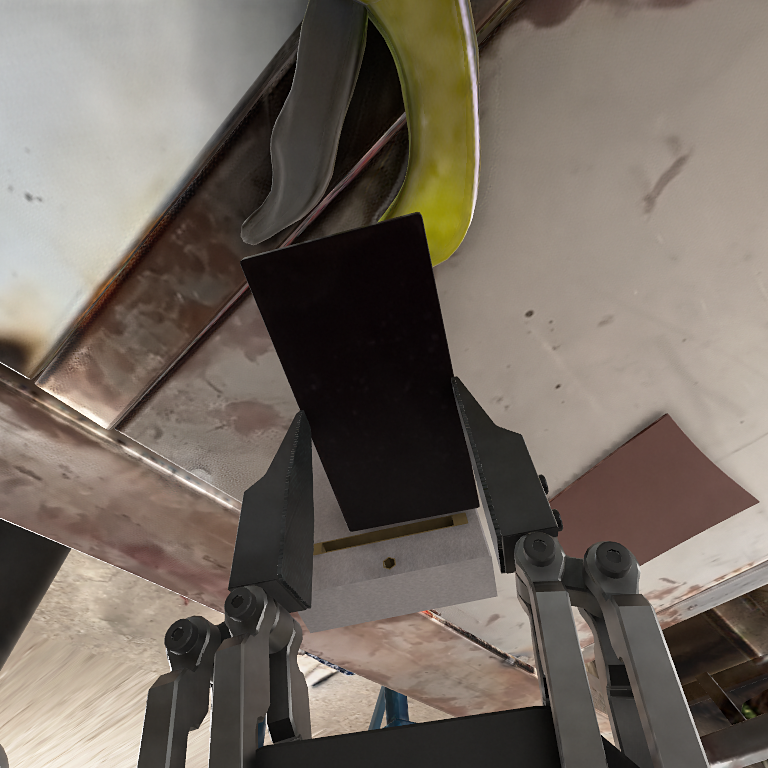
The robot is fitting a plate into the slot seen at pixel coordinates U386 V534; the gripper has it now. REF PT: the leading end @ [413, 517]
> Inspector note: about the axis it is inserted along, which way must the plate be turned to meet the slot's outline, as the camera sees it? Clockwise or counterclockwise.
counterclockwise
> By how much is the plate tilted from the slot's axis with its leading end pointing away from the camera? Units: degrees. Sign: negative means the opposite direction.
-4
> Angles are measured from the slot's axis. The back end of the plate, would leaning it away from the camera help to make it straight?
No
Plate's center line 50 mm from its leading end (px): [382, 414]
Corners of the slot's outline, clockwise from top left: [321, 543], [451, 515], [454, 525], [321, 552]
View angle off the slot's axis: 39 degrees
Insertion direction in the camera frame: [0.22, 0.81, 0.55]
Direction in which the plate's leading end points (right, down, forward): [0.24, 0.84, 0.49]
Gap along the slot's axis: 5 mm
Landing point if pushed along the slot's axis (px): [416, 525]
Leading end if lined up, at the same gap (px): [383, 526]
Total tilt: 4 degrees
